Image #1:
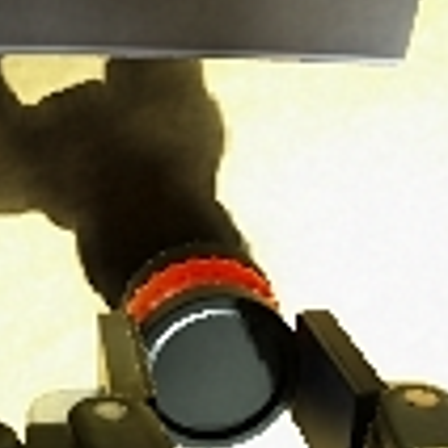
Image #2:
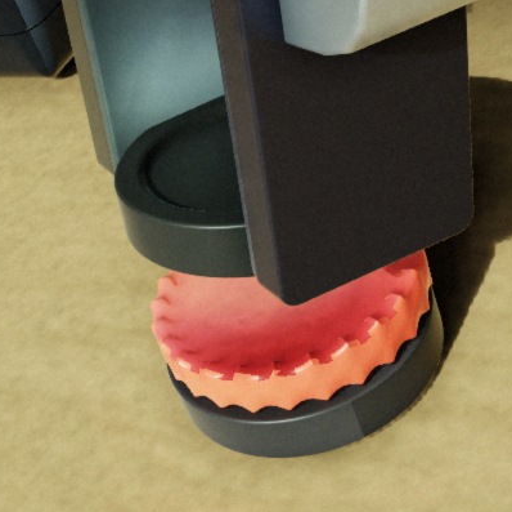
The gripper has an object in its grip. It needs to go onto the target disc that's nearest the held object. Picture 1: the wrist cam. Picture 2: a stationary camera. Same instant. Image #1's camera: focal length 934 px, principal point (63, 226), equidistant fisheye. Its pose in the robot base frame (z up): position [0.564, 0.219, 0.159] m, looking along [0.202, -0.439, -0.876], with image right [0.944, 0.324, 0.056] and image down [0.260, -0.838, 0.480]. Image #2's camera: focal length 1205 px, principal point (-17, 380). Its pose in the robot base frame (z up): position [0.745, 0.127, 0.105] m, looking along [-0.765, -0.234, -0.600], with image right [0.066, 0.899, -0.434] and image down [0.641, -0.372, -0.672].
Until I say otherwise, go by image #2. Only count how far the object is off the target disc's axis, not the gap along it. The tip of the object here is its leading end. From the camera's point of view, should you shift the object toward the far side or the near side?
The near side
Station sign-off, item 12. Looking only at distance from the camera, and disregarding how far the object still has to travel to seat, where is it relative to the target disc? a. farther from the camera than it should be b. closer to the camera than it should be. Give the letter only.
a
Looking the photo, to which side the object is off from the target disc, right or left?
Right
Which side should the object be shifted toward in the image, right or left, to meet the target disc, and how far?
Left, 1.7 mm
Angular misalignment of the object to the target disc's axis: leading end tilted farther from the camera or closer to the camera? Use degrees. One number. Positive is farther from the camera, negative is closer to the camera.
-5
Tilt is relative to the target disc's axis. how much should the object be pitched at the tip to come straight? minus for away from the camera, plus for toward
-5°
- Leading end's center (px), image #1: (210, 361)
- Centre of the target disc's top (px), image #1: (205, 341)
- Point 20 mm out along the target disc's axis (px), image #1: (226, 406)
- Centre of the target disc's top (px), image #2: (278, 274)
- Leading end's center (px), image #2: (265, 198)
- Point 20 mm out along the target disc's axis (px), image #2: (224, 137)
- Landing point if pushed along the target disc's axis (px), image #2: (289, 260)
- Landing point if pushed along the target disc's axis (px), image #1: (201, 332)
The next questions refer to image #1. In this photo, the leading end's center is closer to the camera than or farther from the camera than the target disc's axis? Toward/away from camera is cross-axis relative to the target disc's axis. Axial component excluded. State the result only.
Closer
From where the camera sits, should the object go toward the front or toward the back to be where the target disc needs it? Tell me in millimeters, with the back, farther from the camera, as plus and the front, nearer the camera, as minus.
+2.4 mm
